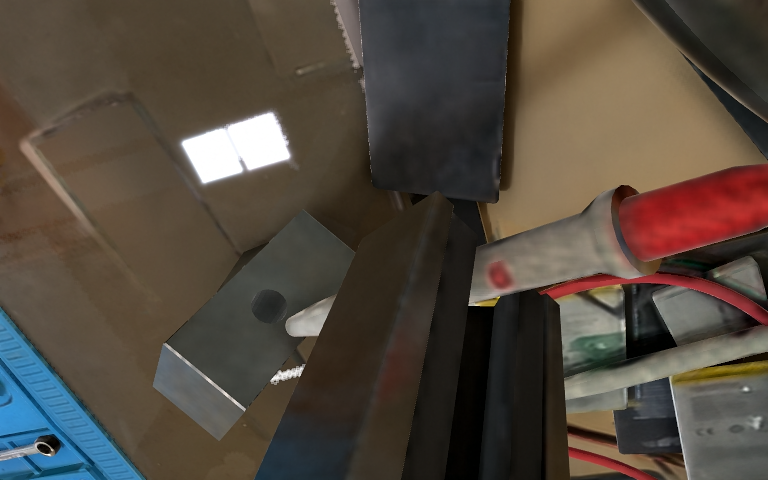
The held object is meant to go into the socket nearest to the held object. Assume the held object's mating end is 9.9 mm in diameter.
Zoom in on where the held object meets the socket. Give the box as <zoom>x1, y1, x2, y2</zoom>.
<zoom>210, 250, 370, 410</zoom>
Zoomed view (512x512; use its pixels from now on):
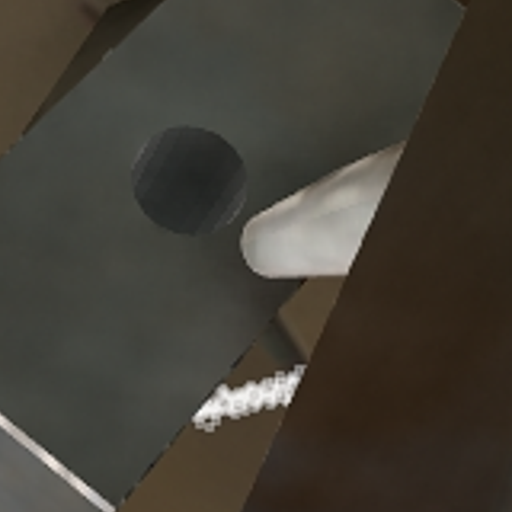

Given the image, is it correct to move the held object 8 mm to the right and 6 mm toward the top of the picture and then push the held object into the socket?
Not yet. That move goes the wrong way. Tilt the held object's tail end 14.2° to the left and 10.0° toward the top of the picture, pivoting on its leading end. Move the held object 8 mm to the left and 6 mm toward the top of the picture. Then push it straight in.
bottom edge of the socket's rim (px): (183, 235)
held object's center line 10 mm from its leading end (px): (325, 229)
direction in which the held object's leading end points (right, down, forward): [-0.61, 0.26, 0.75]
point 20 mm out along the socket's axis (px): (245, 89)
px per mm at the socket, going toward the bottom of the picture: 9.9
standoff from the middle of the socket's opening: 2 mm
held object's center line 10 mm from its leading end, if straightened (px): (301, 204)
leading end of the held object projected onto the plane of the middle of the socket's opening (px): (263, 252)
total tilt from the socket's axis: 17.4°
